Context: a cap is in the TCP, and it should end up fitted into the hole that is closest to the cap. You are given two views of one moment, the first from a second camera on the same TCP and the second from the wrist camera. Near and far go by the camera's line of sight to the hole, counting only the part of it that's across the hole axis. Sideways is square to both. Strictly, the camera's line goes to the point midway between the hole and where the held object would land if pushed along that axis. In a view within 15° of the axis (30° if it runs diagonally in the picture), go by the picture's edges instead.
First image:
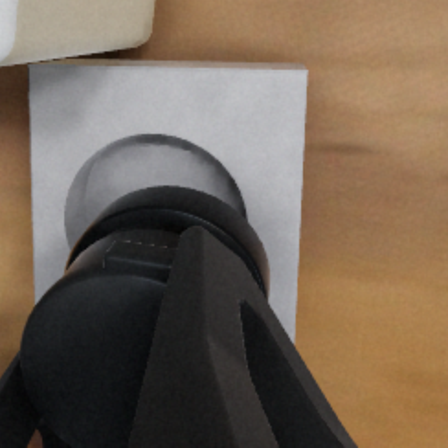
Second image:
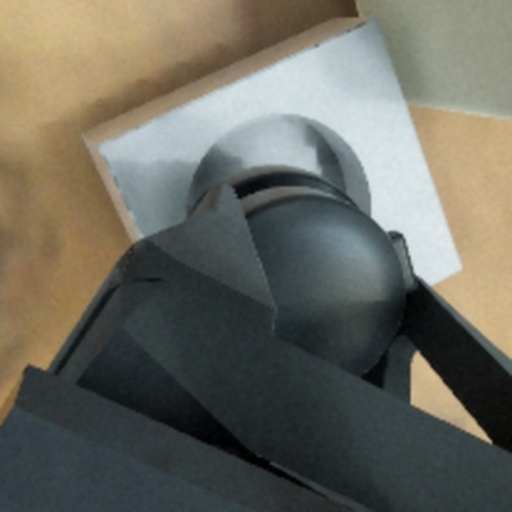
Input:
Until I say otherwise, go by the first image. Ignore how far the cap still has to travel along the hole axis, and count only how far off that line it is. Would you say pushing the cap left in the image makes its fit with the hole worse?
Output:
No
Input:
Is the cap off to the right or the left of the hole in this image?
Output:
The right
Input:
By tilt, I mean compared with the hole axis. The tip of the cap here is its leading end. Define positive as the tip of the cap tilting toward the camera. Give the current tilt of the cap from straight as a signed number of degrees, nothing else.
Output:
5
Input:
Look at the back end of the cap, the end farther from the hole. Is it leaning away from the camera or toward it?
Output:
Away
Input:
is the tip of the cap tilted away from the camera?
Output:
no
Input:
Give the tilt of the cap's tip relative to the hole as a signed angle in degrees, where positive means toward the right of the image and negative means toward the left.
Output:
-4°
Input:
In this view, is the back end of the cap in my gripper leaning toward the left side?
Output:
No
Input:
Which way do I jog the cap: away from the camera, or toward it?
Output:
toward
